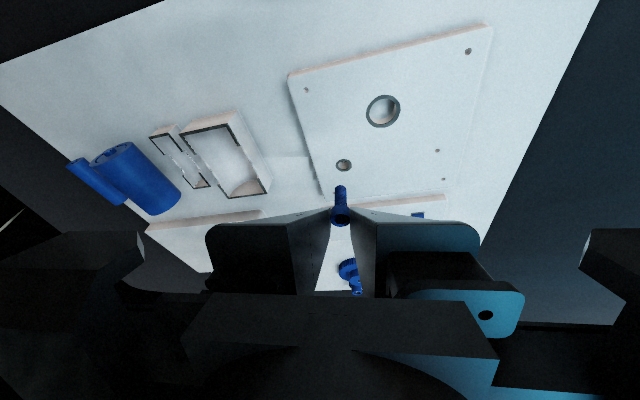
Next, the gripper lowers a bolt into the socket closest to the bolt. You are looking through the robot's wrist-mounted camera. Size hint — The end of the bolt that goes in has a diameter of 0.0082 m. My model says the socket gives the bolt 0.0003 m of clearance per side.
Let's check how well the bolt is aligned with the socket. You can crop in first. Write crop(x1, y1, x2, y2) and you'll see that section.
crop(290, 150, 390, 250)
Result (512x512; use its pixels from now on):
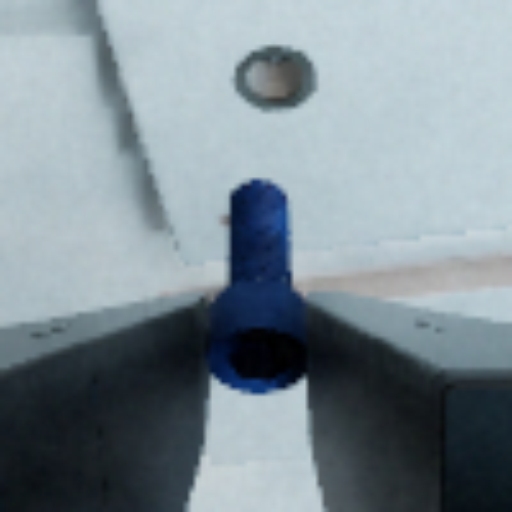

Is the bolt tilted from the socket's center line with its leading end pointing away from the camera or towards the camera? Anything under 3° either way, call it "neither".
neither

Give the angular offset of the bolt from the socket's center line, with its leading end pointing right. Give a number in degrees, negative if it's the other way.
-0.1

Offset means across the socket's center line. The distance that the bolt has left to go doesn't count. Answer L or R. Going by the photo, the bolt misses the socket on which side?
L

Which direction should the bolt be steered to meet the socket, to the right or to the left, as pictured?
It should be steered to the right.

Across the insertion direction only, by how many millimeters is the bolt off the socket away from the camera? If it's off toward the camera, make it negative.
-1.9 mm

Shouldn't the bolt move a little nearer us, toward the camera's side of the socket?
No

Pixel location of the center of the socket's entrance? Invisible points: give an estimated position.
[275, 79]

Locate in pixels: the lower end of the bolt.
[259, 201]

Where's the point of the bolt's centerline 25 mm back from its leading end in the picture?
[258, 341]

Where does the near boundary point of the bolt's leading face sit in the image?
[258, 178]

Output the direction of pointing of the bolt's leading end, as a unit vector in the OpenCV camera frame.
[0.07, -0.71, 0.70]

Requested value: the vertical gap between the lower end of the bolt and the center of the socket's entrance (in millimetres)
30.0 mm

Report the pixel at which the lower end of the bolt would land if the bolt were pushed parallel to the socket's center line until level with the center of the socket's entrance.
[259, 69]
